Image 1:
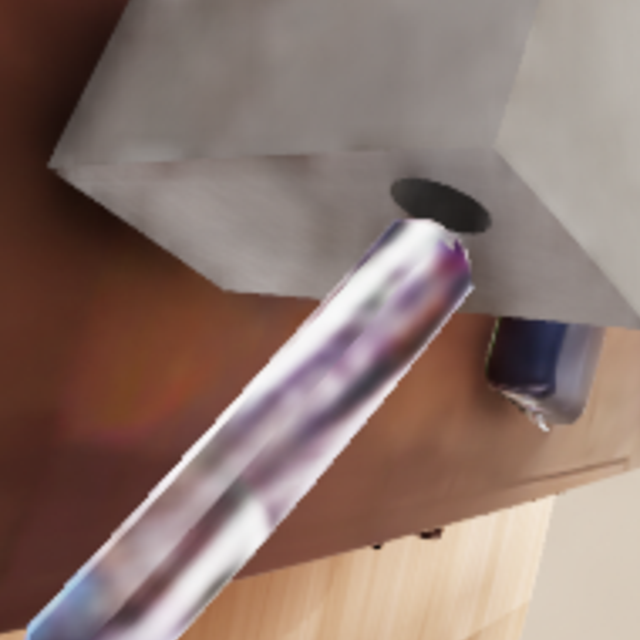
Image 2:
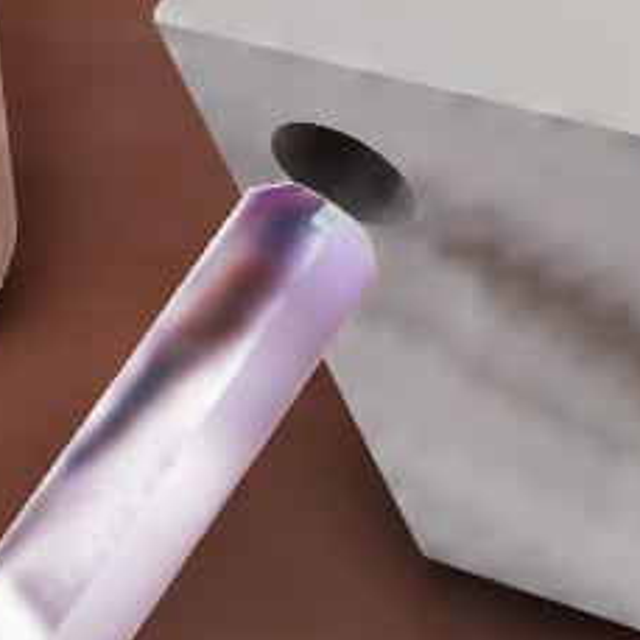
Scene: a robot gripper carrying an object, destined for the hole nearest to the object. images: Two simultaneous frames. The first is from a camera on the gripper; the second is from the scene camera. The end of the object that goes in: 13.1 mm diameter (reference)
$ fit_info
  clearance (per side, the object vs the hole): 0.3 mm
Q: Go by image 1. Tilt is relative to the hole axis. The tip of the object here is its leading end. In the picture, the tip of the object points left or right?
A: right
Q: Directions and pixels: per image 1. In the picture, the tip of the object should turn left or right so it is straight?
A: left
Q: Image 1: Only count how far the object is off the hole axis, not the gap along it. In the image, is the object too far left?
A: No
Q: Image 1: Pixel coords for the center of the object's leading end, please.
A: (442, 241)
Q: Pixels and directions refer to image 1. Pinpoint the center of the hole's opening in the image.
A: (440, 206)
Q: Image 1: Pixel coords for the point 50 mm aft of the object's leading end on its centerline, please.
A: (177, 550)
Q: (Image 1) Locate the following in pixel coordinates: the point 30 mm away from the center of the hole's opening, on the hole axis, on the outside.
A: (357, 426)
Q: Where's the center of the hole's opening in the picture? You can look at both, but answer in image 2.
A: (343, 175)
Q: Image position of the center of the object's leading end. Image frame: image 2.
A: (329, 209)
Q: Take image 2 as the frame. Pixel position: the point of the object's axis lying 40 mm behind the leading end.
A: (54, 606)
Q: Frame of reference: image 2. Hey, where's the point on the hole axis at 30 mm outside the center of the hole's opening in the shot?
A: (172, 464)
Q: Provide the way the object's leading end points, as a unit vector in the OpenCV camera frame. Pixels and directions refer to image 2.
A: [0.57, -0.82, 0.07]
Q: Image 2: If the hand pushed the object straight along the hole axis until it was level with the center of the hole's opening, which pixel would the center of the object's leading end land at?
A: (352, 169)
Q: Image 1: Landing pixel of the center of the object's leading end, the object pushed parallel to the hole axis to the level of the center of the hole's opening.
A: (453, 212)
